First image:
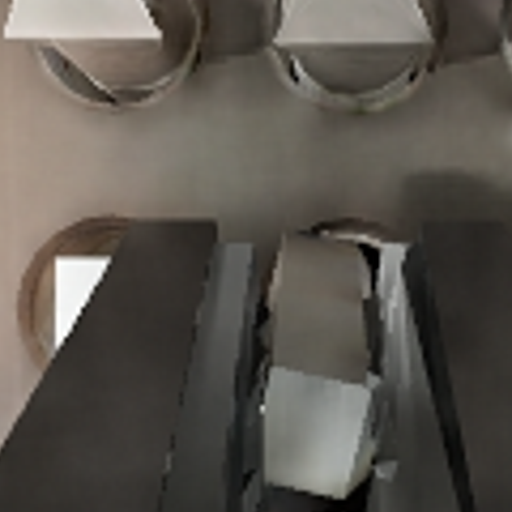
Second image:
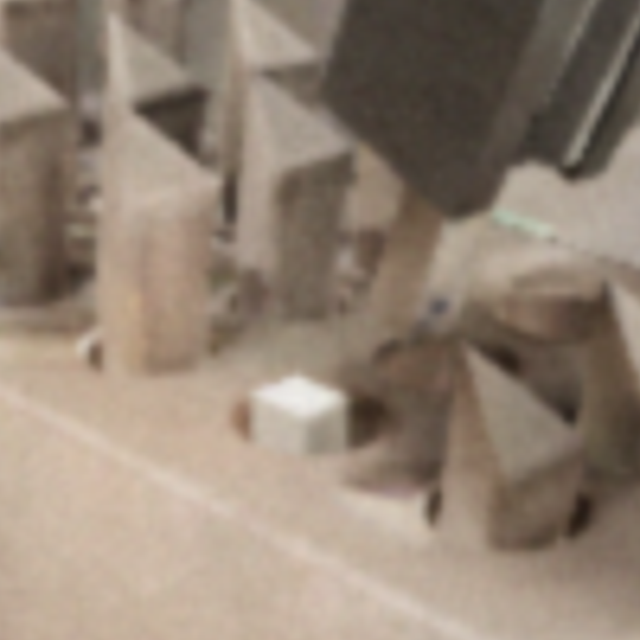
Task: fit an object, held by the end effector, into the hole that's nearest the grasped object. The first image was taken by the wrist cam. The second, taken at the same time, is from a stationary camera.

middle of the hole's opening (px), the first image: x=348, y=311
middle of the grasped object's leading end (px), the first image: x=318, y=278
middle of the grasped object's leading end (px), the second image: x=412, y=323
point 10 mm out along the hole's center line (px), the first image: x=348, y=314
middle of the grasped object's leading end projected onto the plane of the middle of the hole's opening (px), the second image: x=411, y=360
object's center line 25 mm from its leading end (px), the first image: x=317, y=422
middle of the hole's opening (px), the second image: x=446, y=361
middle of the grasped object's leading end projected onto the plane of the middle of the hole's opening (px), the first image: x=319, y=278
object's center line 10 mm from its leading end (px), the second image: x=444, y=226

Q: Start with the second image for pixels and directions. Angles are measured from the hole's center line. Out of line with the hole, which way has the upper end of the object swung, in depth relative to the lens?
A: Toward the lens

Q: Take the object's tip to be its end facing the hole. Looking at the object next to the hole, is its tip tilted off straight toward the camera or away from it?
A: Its tip is tilted off away from the camera.
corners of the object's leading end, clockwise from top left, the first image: x=285, y=226, x=371, y=246, x=350, y=328, x=265, y=309
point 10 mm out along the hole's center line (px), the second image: x=451, y=254

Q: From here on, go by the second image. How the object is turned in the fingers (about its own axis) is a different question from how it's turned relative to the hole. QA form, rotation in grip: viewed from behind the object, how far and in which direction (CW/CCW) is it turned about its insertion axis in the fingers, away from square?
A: 13° CW

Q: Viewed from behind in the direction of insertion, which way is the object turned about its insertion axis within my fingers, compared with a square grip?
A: Clockwise

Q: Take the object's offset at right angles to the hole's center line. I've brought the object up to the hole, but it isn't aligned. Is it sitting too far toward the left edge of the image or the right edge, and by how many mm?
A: The left edge, 3.1 mm

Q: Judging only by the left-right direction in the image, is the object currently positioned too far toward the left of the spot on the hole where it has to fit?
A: Yes

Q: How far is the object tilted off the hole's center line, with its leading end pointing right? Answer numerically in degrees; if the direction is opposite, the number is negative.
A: -14

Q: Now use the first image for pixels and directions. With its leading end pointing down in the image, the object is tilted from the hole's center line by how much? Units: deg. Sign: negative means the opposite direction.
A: -17

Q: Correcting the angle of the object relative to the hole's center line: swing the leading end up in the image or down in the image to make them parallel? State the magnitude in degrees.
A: down, 17°
